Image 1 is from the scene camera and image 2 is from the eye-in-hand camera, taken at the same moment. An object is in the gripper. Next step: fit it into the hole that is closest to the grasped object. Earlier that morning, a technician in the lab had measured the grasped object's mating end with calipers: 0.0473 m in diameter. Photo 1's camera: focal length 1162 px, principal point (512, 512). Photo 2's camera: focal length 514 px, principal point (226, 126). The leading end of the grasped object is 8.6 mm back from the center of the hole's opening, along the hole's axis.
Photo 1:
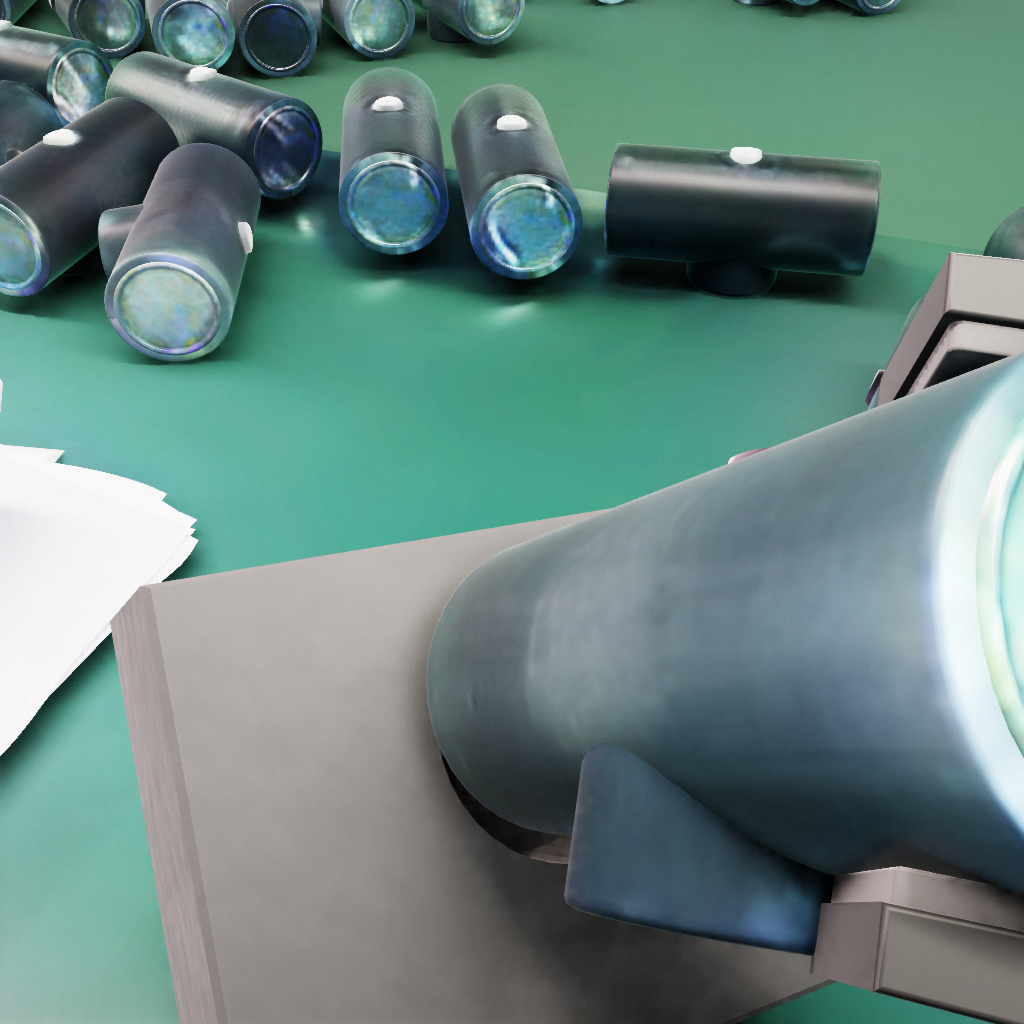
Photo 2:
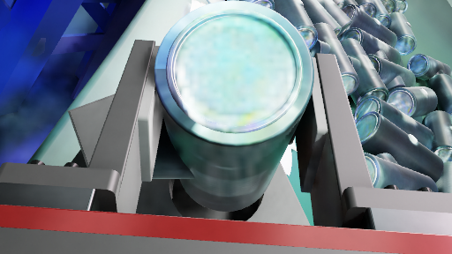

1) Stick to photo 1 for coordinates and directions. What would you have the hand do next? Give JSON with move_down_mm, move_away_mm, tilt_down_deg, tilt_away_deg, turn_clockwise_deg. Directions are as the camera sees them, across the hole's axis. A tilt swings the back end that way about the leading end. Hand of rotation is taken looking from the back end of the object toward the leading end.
{"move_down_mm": 5.6, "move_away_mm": 5.6, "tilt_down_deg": -1, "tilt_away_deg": 0, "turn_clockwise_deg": 0}
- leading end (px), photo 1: (558, 683)
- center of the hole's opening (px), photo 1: (569, 716)
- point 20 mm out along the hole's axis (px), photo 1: (627, 711)
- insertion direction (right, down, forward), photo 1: [-0.40, 0.19, 0.89]
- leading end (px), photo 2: (225, 164)
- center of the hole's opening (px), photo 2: (217, 182)
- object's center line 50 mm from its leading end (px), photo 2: (228, 132)
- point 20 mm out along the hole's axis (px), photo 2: (218, 172)
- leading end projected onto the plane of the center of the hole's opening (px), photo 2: (224, 169)
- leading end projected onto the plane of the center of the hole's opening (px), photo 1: (536, 686)

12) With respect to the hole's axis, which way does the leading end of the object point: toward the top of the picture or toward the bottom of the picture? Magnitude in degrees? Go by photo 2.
0°
